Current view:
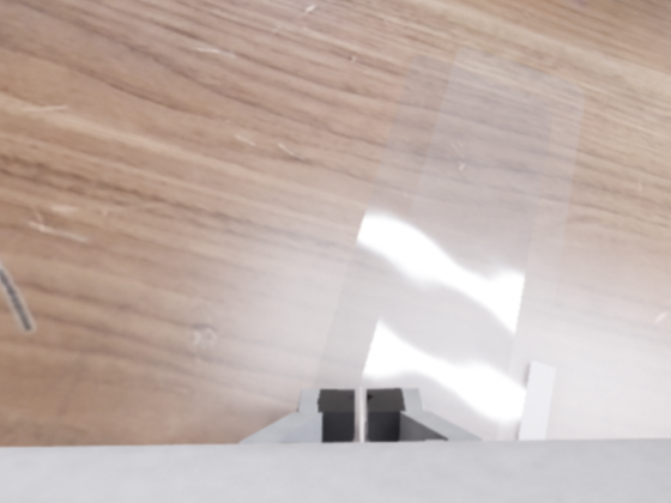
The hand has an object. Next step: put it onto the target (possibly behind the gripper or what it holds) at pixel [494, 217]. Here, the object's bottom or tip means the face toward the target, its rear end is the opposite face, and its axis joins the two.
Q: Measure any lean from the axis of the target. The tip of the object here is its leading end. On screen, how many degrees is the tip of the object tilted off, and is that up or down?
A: 6°, up
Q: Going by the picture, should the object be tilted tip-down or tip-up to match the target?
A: tip-down
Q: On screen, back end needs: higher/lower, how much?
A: Higher, 6°
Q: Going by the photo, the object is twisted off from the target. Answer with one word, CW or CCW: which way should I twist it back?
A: CW
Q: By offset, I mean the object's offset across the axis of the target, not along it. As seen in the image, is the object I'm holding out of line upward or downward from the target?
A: downward
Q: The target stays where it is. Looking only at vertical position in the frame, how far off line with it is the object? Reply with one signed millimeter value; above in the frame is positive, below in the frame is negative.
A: -24.1 mm
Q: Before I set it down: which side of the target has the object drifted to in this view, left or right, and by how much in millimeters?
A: Left, 25.0 millimeters
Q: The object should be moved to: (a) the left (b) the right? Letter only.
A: b
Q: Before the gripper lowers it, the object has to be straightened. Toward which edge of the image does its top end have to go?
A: Left
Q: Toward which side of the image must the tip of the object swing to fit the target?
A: Right
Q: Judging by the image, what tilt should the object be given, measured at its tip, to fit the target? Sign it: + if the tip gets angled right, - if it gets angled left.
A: 5°
